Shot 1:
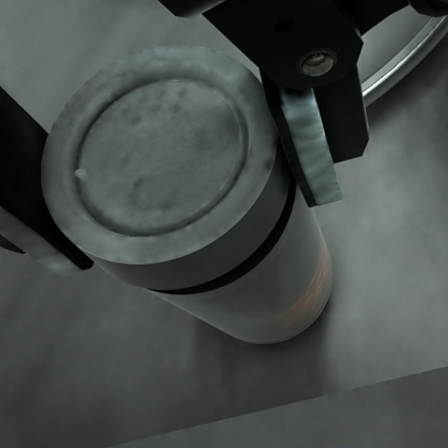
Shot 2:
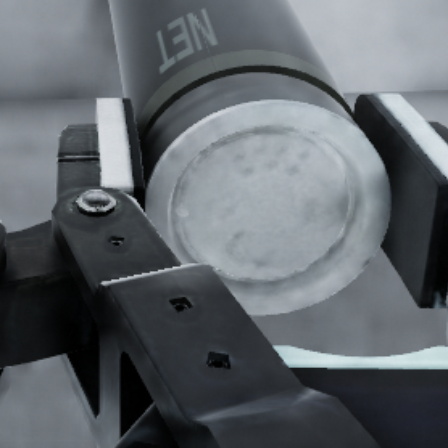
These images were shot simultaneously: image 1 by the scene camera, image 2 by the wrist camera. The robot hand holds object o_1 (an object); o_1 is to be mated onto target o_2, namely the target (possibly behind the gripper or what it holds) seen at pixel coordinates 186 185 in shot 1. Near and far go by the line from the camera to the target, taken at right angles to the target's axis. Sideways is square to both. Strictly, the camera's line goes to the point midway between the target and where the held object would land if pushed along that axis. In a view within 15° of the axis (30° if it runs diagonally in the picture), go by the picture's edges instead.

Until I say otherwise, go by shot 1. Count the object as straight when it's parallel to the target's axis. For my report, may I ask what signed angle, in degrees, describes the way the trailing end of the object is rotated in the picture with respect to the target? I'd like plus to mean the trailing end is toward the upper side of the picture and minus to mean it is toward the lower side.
+9°

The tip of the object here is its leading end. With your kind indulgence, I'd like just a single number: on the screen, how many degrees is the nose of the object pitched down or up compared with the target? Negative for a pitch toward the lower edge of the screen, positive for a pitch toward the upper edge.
-9°

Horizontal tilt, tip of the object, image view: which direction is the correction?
Left

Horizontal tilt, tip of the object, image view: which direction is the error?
Right

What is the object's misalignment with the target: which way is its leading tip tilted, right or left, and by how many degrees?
Right, 2 degrees
